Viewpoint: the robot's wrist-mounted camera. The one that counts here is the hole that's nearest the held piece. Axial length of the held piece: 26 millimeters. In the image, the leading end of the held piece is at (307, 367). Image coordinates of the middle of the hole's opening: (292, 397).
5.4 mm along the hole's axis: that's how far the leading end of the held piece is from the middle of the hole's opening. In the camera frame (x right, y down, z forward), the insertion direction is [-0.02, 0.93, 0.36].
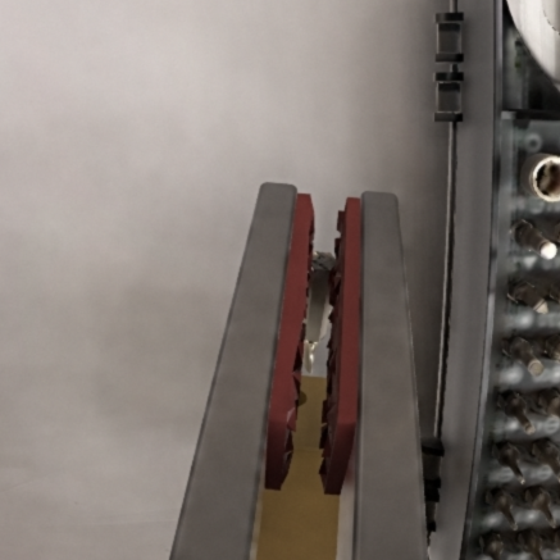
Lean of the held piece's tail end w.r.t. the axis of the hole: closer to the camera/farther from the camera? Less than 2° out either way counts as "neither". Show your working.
If it were straight, the held piece would be seen about 54° from end-on
It's seen about 40° from end-on
Its tail end leans 54 - 40 = 14° closer to the camera, so its leading end points farther from the camera
Final answer: Closer

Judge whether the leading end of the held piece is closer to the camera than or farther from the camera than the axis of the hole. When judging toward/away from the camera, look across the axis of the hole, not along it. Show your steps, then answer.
Leading end at (307, 367), hole at (292, 397)
Gap along the axis ≈ 5.4 mm
Pushed straight in, it lands at (305, 391)
Its miss has a component of 7.2 px farther from the camera
Scale that way ≈ 3.42 px/mm
Offset = 7.2 / 3.42 = 2.1 mm
Final answer: Farther

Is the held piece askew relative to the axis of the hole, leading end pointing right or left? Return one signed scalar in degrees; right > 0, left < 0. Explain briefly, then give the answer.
Leading end at (307, 367)
20 mm back along its center line: (318, 287)
If it were straight, that would be at (311, 269)
The difference has a component of 7.6 px right
At about 6.23 px/mm, that's 7.6 / 6.23 = 1.2 mm
Its tail end leans asin(1.2 / 20) = 3° that way, so its leading end points left
Final answer: -3

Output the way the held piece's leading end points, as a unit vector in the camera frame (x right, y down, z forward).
[-0.07, 0.81, 0.58]
